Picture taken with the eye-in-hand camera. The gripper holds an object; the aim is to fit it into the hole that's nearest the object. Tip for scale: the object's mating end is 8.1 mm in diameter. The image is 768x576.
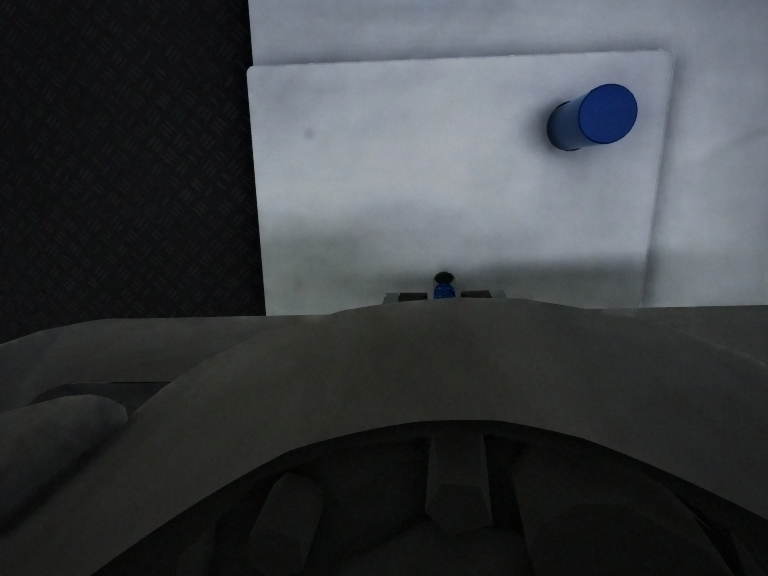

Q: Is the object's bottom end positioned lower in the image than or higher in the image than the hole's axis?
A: lower
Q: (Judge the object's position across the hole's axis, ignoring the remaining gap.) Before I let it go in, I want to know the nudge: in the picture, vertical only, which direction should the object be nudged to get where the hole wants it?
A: Up
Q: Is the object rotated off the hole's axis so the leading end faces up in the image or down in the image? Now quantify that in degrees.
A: up, 11 degrees
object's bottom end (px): [444, 292]
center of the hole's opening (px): [444, 282]
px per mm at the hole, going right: 2.5
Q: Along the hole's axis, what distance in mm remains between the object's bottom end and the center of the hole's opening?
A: Can't tell exactly from nearly end-on: roughly 0 to 12 mm. A look from the side would help.
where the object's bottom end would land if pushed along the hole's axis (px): [444, 287]
